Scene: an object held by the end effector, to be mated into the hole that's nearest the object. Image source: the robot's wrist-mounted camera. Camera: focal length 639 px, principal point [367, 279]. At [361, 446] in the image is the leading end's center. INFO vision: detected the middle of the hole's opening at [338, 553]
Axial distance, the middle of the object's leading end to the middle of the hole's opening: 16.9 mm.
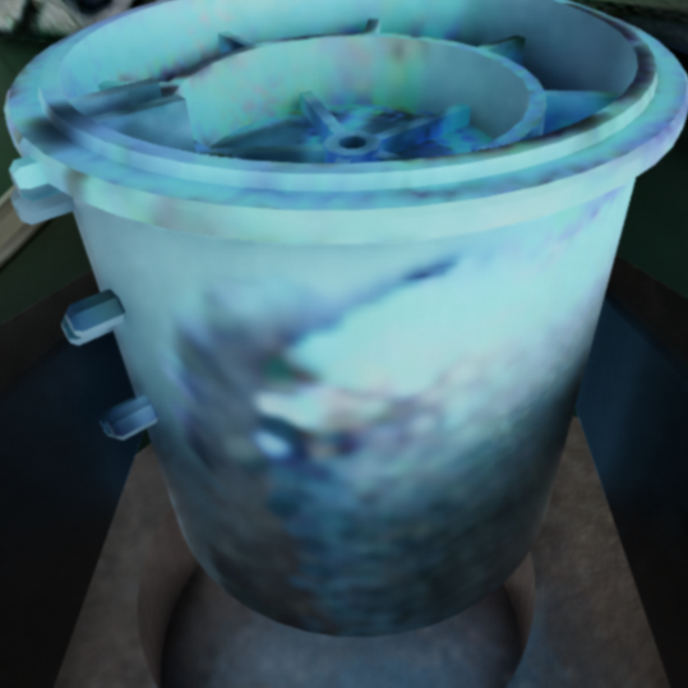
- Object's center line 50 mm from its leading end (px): [350, 93]
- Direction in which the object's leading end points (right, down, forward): [0.02, 0.80, 0.60]
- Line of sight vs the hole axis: 37 degrees
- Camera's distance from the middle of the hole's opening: 10.1 cm
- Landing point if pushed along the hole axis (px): [363, 528]
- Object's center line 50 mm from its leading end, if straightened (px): [352, 74]
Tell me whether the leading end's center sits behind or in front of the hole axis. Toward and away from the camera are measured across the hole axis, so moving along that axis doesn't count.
Behind
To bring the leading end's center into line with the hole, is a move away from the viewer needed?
No
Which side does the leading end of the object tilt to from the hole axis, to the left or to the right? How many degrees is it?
0 degrees
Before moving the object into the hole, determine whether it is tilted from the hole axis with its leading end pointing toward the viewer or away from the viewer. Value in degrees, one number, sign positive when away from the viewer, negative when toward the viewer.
7
